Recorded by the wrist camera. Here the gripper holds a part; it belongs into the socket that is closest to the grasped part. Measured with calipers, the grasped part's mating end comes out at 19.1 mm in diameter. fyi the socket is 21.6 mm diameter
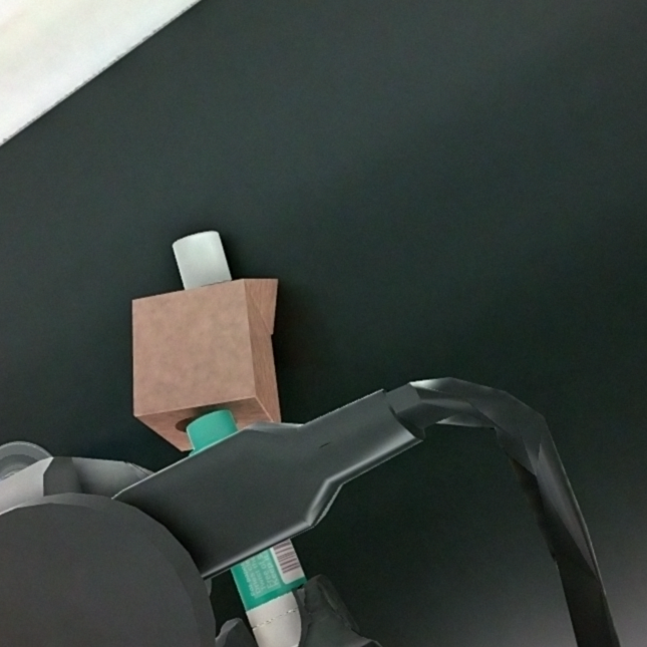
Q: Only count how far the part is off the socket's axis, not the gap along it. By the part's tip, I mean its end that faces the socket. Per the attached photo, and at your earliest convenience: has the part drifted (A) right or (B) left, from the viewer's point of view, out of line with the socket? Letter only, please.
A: A

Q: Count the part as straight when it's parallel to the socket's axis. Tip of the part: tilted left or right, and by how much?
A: Left by 16.9°

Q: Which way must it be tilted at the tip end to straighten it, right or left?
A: right

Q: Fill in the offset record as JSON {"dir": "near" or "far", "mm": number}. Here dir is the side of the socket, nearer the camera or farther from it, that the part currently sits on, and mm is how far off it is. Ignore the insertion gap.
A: {"dir": "near", "mm": 15.2}

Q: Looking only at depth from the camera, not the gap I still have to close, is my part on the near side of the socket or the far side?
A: It's on the near side.
